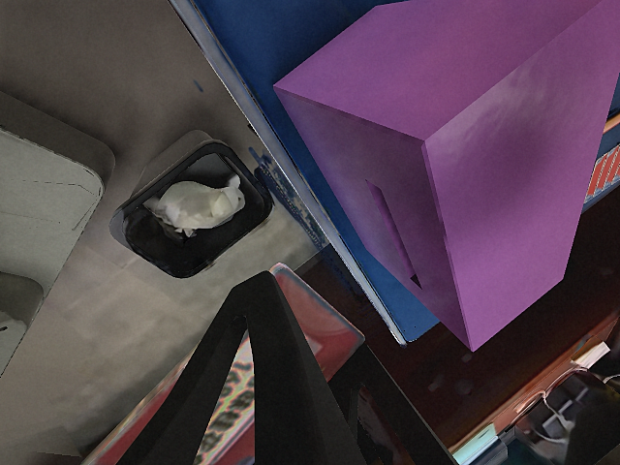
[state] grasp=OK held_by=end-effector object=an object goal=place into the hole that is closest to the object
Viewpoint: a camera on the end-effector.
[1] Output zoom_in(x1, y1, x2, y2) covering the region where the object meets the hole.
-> zoom_in(150, 70, 530, 450)
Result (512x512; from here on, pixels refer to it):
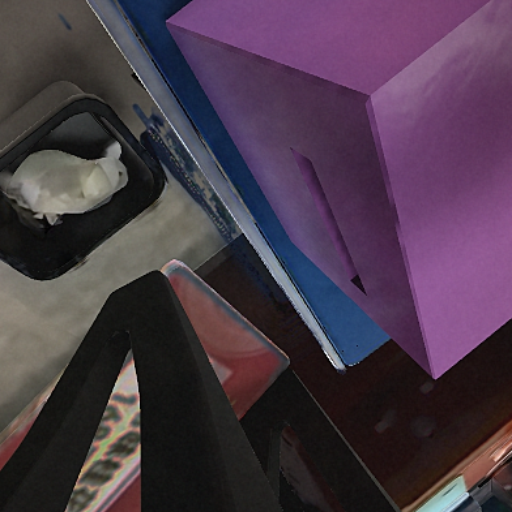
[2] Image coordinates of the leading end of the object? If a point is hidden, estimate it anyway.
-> [243, 316]
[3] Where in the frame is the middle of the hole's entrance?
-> [335, 234]
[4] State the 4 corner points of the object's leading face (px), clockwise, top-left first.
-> [176, 256], [285, 353], [292, 360], [182, 263]
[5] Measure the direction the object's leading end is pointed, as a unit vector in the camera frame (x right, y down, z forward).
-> [0.70, -0.71, 0.08]
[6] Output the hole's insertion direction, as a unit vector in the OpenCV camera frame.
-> [0.78, -0.62, 0.02]
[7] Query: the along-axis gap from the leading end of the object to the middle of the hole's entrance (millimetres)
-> 35 mm
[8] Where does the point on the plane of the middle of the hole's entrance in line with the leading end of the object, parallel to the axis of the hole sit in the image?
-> [341, 237]
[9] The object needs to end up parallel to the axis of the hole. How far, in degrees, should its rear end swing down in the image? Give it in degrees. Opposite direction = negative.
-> -8
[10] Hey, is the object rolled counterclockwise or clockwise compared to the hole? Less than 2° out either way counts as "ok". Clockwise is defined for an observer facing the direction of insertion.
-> Counterclockwise
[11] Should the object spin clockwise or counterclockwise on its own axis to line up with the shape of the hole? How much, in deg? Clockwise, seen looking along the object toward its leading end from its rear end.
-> Clockwise, 6°
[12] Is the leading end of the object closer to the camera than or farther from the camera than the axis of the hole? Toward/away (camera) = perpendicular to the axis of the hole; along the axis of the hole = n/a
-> Closer
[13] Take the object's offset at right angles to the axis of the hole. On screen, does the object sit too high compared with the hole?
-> No
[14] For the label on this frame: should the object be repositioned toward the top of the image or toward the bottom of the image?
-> Top
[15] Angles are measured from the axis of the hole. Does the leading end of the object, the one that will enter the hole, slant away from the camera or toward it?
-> away
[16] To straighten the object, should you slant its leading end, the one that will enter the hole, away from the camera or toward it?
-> toward
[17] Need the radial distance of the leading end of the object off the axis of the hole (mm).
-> 3 mm
